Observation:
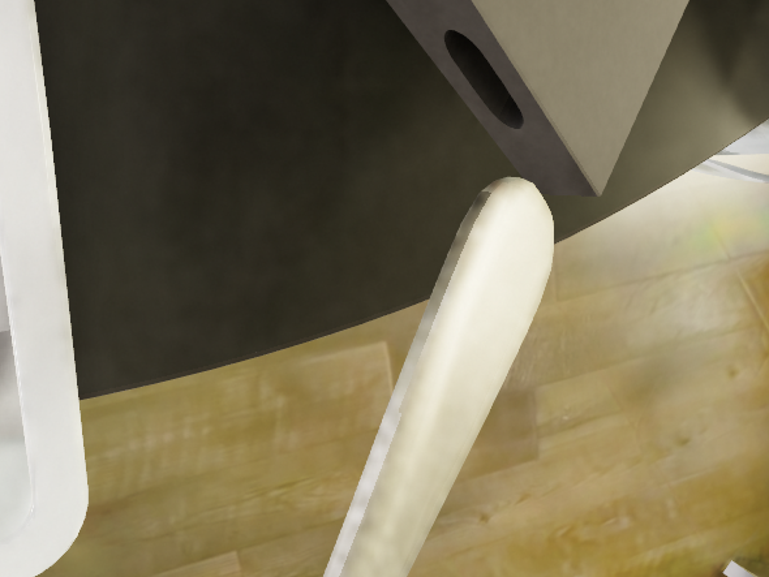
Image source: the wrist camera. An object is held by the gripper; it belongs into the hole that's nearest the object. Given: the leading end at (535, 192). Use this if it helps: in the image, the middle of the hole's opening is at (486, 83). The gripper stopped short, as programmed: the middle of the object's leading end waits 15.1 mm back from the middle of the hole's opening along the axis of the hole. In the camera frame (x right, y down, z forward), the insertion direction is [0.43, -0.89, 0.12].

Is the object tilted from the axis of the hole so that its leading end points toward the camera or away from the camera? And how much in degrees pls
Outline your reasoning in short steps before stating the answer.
If it were straight, the object would be seen about 64° from end-on
It's seen about 58° from end-on
Its tail end leans 64 - 58 = 6° toward the camera, so its leading end points away from the camera
=> away, 6°

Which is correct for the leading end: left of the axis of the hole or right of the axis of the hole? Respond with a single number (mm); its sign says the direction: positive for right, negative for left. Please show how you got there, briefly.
Leading end at (535, 192), hole at (486, 83)
Gap along the axis ≈ 15.1 mm
Pushed straight in, it lands at (576, 104)
Its miss has a component of 90.8 px right
Scale that way ≈ 6.6 px/mm
Offset = 90.8 / 6.6 = 13.8 mm
=> 13.8

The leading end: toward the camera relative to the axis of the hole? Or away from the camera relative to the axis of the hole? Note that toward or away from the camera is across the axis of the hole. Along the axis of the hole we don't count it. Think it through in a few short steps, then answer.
Leading end at (535, 192), hole at (486, 83)
Gap along the axis ≈ 15.1 mm
Pushed straight in, it lands at (576, 104)
Its miss has a component of 18.9 px toward the camera
Scale that way ≈ 4.06 px/mm
Offset = 18.9 / 4.06 = 4.7 mm
=> toward

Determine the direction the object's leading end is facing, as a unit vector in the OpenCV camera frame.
[0.42, -0.88, 0.22]

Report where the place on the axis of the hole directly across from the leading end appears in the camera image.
(445, 166)

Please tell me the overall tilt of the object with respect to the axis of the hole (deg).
6°
